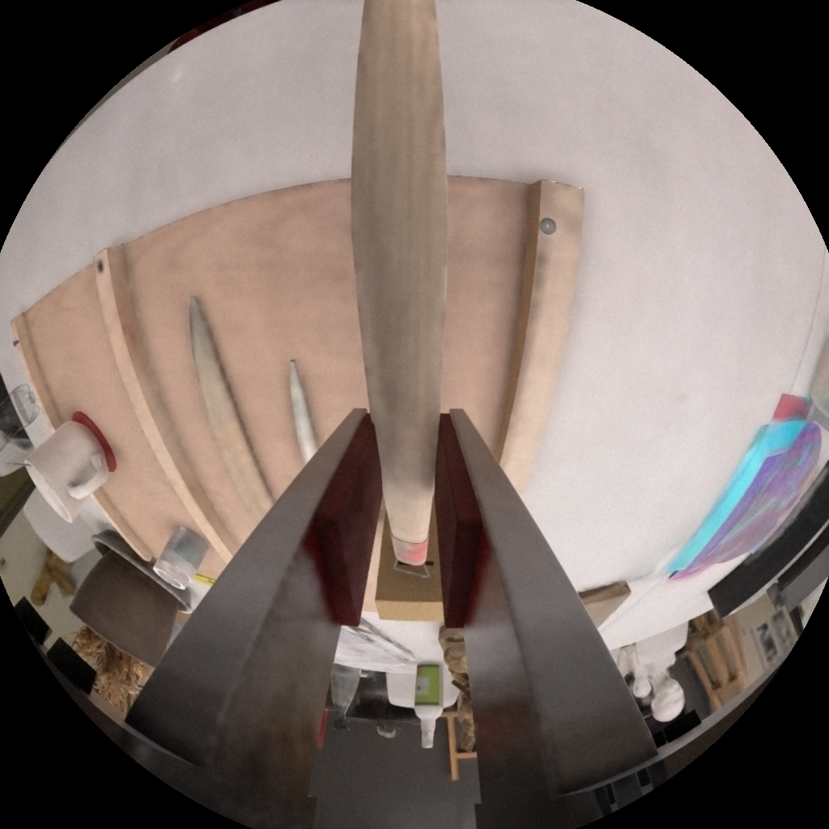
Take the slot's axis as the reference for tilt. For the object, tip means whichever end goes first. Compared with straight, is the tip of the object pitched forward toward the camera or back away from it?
The tip is pitched back away from the camera.
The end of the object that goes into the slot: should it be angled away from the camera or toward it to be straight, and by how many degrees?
Toward the camera, 13.5°
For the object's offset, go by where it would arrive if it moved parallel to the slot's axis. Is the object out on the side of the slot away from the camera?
No
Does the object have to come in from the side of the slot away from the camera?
No
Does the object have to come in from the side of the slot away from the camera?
No
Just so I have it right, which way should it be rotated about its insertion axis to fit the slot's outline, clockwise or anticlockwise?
Anticlockwise
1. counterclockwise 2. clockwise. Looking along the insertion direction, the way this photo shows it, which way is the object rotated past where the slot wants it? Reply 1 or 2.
2
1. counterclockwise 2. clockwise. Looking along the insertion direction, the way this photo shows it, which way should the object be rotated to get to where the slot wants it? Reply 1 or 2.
1
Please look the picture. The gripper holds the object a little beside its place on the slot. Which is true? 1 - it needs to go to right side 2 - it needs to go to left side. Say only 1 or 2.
1
